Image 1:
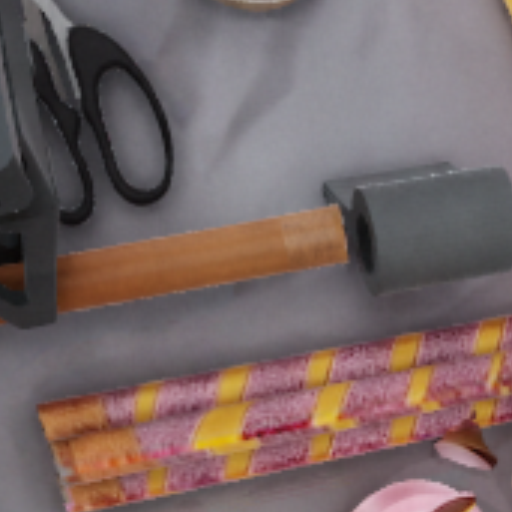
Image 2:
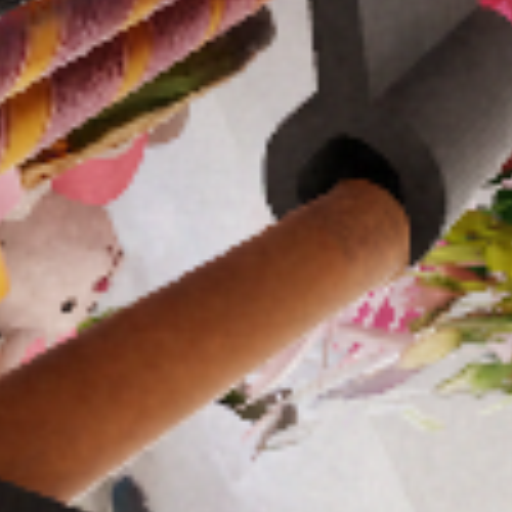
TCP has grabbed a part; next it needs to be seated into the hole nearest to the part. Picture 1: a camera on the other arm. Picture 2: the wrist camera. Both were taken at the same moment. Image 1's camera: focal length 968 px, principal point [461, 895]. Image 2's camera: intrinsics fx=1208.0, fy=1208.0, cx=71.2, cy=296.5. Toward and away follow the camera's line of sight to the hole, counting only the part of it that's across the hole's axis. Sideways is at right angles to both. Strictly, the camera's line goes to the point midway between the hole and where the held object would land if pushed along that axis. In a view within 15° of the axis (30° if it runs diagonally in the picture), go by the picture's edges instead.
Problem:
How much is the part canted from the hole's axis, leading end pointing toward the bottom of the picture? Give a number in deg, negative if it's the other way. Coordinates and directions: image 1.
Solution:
-0.5
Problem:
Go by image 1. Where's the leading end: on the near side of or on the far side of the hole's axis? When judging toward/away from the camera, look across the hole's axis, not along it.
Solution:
near side
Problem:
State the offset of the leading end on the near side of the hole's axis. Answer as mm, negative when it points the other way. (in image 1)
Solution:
5.3
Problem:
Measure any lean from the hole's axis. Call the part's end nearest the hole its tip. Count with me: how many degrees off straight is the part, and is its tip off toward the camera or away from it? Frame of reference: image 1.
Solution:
8.9 degrees, toward the camera.
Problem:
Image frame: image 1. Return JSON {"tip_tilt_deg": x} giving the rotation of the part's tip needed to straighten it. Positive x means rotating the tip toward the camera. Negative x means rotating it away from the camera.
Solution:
{"tip_tilt_deg": -8.9}
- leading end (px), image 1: [344, 233]
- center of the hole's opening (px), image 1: [365, 243]
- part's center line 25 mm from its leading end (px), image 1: [278, 245]
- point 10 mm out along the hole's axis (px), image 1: [340, 248]
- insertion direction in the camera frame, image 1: [0.94, -0.29, 0.18]
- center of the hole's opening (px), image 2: [350, 191]
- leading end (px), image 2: [363, 233]
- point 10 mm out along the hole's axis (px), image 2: [327, 214]
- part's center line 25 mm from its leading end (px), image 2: [291, 278]
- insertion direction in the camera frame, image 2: [0.56, -0.46, 0.69]
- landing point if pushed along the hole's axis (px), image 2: [382, 212]
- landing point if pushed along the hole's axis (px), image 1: [366, 229]
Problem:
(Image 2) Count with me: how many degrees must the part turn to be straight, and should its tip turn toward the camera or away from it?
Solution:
3.7 degrees, toward the camera.
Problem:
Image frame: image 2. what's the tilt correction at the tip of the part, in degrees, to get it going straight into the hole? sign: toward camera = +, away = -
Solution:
+3.7°
